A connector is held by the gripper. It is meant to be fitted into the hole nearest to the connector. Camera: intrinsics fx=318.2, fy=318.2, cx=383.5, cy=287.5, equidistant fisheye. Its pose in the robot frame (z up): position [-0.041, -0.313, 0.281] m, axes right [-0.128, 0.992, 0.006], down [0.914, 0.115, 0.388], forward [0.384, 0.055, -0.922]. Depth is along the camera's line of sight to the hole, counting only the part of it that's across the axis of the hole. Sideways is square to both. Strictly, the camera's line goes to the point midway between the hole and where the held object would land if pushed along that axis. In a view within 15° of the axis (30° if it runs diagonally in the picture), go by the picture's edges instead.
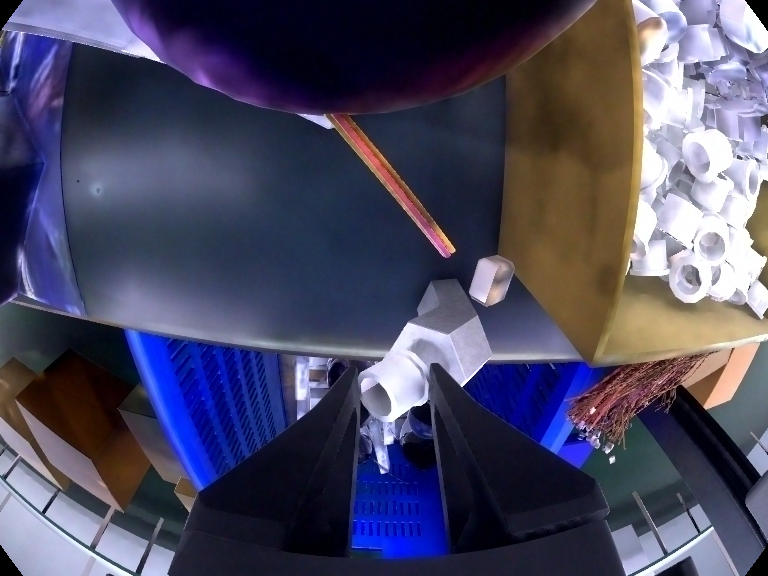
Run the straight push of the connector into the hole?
No. Swing the connector's back end 4° toward the camera, pivoting on its leading end. Shift the connector 5 mm away from the camera. Then push it straight in.
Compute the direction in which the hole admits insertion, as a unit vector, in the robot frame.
[0.00, 0.67, -0.74]
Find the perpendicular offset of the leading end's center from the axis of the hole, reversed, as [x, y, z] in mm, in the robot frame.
[4.3, -2.3, -2.0]
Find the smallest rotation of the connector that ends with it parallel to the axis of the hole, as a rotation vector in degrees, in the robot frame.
[-3, -3, -2]
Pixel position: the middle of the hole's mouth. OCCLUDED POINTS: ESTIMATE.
(424, 364)
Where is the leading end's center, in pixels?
(408, 376)
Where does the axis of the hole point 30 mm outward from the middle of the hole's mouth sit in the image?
(377, 395)
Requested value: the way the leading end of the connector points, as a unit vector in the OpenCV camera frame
[0.70, -0.25, 0.67]
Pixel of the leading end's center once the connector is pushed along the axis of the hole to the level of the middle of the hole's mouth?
(432, 359)
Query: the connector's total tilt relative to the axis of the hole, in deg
4°
